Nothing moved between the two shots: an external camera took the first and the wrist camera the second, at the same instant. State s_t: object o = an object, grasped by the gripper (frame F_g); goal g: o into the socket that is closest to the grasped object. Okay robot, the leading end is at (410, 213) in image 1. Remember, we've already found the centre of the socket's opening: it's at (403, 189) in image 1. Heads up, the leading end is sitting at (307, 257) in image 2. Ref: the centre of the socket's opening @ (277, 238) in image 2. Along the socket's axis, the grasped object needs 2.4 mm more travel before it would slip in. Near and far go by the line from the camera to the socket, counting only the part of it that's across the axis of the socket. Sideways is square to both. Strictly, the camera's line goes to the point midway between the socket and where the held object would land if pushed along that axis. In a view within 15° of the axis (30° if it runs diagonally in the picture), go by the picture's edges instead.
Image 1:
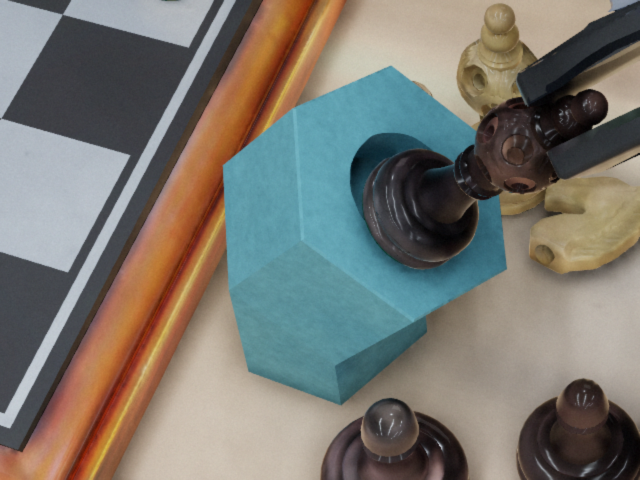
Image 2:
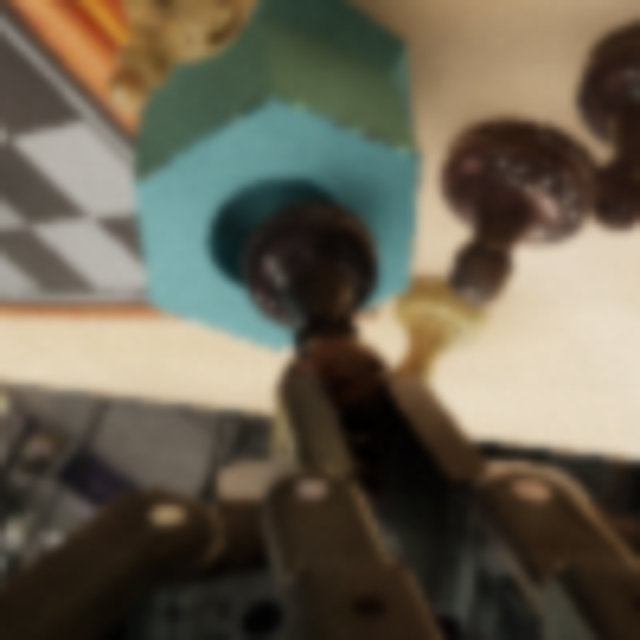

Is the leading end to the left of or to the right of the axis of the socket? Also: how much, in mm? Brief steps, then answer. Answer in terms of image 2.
Leading end at (307, 257), socket at (277, 238)
Gap along the axis ≈ 2.4 mm
Pushed straight in, it lands at (306, 250)
Its miss has a component of 27.1 px to the right
Scale that way ≈ 4.84 px/mm
Offset = 27.1 / 4.84 = 5.6 mm
Final answer: 5.6 mm right
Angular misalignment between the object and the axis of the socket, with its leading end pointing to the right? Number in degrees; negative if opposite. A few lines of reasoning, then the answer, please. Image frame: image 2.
Leading end at (307, 257)
50 mm back along its center line: (341, 423)
If it were straight, that would be at (337, 429)
The difference has a component of 4.6 px to the right
At about 5.96 px/mm, that's 4.6 / 5.96 = 0.8 mm
Its tail end leans asin(0.8 / 50) = 1° that way, so its leading end points to the left
Final answer: -1
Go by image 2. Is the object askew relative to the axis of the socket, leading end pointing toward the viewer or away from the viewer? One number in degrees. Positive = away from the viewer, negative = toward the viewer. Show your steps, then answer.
If it were straight, the object would be seen about 37° from end-on
It's seen about 36° from end-on
Its tail end leans 37 - 36 = 1° toward the viewer, so its leading end points away from the viewer
Final answer: 1
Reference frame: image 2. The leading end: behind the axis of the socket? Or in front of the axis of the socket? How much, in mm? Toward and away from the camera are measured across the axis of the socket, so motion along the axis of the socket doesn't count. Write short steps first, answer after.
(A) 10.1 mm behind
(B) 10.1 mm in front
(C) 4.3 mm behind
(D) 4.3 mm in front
Image 2: leading end at (307, 257), socket at (277, 238)
Image 1: leading end at (410, 213), socket at (403, 189)
Let g be the gap along the axis, d the offset away from image 2's camera, and s the offset to the right in image 2
s ≈ 5.6 mm
In image 2 it looks 4.8 mm out along the axis: 0.58 g + 0.81 d - 0.02 s = 4.8
In image 1 it looks -1.7 mm out along the axis: 0.64 g - 0.77 d + 0.01 s = -1.7
Solving: g = 2.4 mm, d = 4.3 mm
Final answer: C
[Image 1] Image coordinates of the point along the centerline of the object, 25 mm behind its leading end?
(473, 175)
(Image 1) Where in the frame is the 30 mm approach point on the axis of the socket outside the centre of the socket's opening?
(475, 141)
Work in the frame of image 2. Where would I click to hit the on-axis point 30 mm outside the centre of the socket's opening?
(290, 331)
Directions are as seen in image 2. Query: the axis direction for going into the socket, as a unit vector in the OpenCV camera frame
[0.05, -0.67, 0.74]
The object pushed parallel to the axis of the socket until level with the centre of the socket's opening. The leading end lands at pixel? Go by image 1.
(405, 217)
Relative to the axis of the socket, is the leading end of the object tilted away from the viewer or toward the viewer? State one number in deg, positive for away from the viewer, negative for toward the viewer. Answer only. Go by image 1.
-1
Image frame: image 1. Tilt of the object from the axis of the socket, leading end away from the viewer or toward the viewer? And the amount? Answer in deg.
1° toward
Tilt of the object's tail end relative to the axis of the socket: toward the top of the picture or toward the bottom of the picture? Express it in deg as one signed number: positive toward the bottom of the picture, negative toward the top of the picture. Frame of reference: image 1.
1
